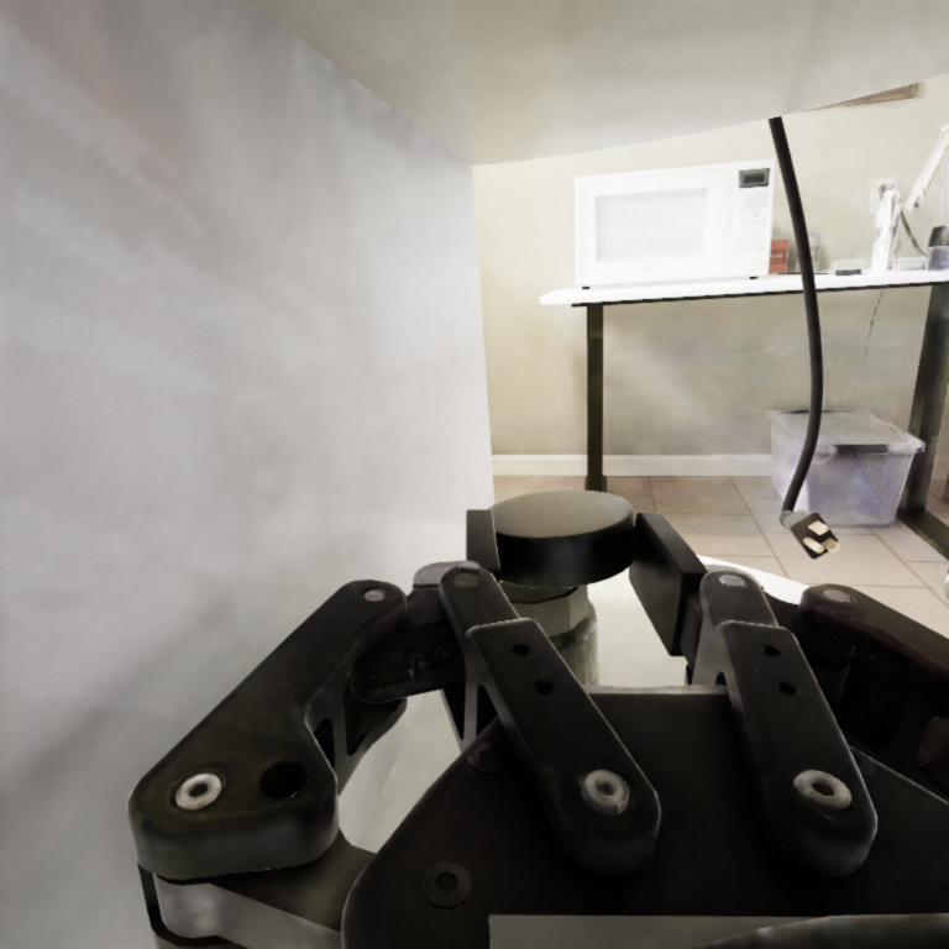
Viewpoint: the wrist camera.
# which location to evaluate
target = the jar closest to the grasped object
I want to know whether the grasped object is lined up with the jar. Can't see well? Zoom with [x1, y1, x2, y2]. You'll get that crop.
[400, 380, 760, 740]
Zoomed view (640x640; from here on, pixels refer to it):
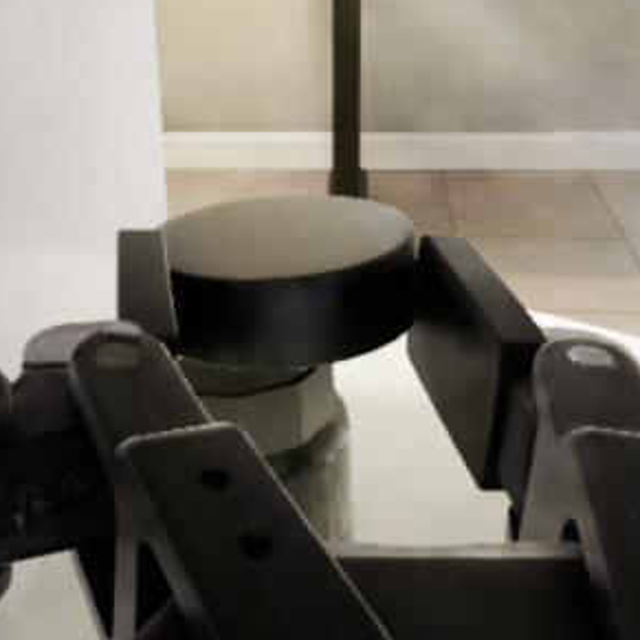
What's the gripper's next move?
Swing the grasped object's tail end 3.4° right and 3.7° toward the camera, pivoting on its bottom. Move the grasped object 10.3 mm left. Then guide it straight on.
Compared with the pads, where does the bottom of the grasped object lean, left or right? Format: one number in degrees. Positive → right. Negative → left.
8.5
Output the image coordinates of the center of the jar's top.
[219, 339]
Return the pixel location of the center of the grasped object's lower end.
[280, 314]
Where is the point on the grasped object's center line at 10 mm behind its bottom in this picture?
[275, 257]
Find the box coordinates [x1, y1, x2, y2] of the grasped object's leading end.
[148, 268, 419, 372]
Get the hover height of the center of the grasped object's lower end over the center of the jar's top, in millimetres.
4.5 mm
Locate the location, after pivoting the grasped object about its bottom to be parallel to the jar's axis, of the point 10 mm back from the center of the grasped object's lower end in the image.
[279, 258]
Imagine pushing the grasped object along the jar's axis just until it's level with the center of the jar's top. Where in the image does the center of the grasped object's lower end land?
[281, 338]
